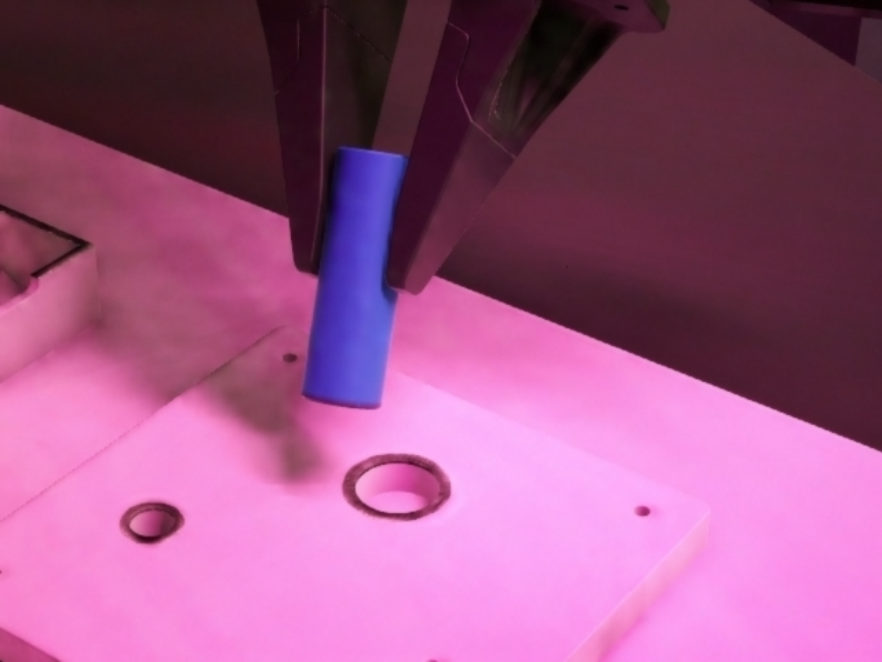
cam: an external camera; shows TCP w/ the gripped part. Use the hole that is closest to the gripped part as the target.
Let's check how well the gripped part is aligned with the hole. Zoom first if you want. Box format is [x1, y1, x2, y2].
[70, 90, 560, 580]
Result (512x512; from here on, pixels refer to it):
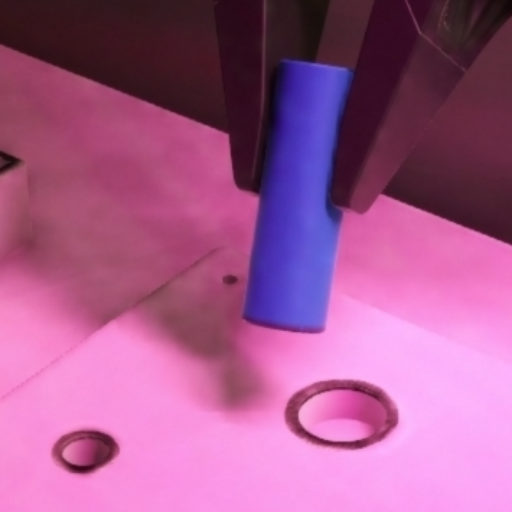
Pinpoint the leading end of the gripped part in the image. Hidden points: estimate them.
(283, 326)
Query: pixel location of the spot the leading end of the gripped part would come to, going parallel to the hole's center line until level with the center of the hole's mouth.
(284, 413)
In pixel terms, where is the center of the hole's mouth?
(342, 413)
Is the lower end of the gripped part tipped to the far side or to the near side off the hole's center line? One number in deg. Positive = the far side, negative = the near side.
-30.2
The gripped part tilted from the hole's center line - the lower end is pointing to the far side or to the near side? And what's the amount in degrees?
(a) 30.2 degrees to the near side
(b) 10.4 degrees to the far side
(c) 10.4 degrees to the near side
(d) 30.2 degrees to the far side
a
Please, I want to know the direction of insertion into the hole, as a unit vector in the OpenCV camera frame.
[-0.02, 0.83, 0.56]
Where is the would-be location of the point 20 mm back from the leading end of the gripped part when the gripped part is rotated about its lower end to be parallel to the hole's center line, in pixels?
(282, 237)
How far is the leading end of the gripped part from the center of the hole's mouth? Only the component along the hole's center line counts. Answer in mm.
20.8 mm
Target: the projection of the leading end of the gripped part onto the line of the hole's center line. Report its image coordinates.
(343, 326)
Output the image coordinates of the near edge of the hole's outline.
(343, 441)
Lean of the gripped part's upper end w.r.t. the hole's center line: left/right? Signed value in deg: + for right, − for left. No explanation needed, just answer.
8.7
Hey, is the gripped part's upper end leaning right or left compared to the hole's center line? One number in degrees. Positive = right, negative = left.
8.7
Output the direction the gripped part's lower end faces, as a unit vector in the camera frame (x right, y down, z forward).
[-0.15, 0.99, 0.06]
